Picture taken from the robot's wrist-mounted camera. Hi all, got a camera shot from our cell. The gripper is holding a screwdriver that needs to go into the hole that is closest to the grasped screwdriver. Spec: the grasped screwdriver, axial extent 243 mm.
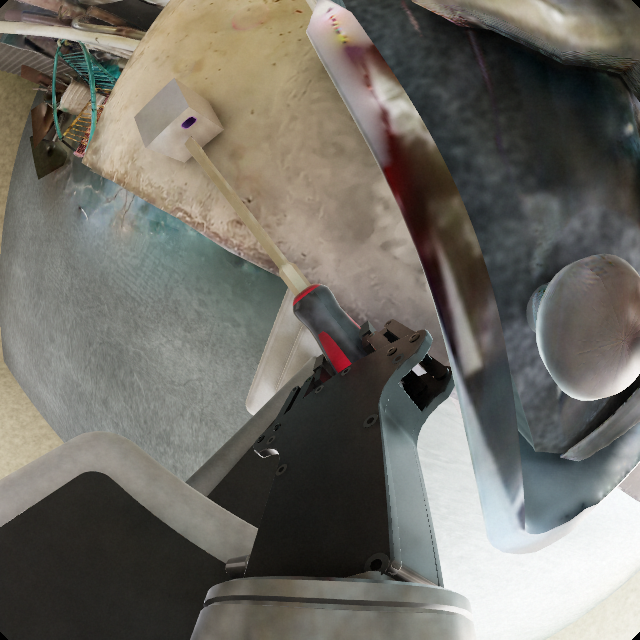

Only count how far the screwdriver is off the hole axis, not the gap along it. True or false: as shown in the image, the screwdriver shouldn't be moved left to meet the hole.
True

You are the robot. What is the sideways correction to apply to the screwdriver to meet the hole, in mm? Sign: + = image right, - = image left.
+6.2 mm

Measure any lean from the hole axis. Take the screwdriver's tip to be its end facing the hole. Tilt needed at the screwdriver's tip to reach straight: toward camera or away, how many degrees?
Toward, 2°

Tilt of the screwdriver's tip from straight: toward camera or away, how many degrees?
Away, 2°

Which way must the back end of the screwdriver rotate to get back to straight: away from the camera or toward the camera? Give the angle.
Away from the camera, 2°

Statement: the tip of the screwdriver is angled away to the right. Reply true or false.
false

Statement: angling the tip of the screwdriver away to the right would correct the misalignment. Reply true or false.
true
